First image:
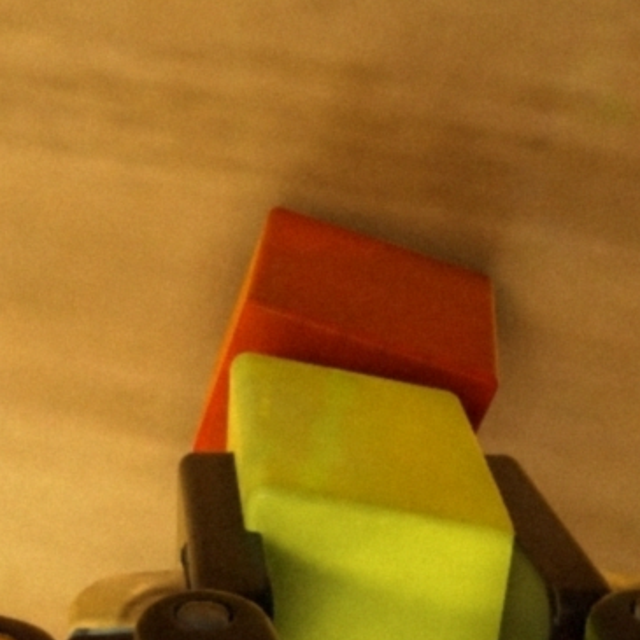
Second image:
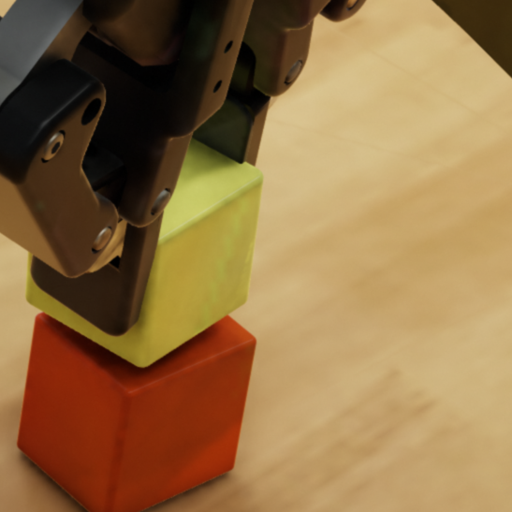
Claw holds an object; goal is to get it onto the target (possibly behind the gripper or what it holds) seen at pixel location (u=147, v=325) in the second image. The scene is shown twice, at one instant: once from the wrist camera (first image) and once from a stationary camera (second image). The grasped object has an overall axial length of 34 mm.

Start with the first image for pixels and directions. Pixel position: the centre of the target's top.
[334, 433]
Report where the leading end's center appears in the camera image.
[337, 471]
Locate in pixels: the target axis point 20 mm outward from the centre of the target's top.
[323, 518]
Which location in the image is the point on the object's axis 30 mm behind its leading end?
[371, 608]
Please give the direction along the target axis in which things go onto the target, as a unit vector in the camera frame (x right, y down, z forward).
[0.20, -0.47, 0.86]
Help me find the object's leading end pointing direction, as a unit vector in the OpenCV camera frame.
[0.02, -0.44, 0.90]
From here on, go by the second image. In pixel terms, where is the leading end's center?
[136, 300]
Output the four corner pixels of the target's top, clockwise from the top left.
[32, 311], [166, 259], [261, 339], [127, 394]
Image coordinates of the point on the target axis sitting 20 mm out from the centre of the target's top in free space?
[161, 240]
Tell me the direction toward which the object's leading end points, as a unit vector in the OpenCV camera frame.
[-0.11, 0.69, 0.72]
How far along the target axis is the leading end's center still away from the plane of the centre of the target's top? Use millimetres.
5 mm
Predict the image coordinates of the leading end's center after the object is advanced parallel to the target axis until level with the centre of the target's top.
[133, 321]
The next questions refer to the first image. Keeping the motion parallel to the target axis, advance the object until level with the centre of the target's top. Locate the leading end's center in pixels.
[340, 451]
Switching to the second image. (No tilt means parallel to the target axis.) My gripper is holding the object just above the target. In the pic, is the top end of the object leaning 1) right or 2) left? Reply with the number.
2
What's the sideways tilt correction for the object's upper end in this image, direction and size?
Right, 3°
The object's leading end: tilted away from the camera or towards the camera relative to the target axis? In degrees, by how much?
away, 10°
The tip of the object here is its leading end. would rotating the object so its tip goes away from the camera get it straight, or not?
no
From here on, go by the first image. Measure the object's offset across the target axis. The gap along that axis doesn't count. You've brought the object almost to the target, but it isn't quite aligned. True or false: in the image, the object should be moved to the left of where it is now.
True
